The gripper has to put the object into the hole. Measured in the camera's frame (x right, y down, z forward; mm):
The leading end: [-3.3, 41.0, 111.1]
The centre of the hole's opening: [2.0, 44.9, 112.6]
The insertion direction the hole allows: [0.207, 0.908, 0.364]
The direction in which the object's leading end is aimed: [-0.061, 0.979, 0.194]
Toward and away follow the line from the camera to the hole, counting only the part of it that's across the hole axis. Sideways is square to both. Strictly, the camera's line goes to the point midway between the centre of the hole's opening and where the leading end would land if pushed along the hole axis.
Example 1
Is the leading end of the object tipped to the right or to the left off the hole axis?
left
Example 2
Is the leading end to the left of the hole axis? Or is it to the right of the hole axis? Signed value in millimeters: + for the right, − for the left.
-4
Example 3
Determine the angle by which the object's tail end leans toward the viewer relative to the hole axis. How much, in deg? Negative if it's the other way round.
-8
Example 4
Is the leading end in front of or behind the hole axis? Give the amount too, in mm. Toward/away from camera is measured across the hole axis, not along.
behind, 1 mm
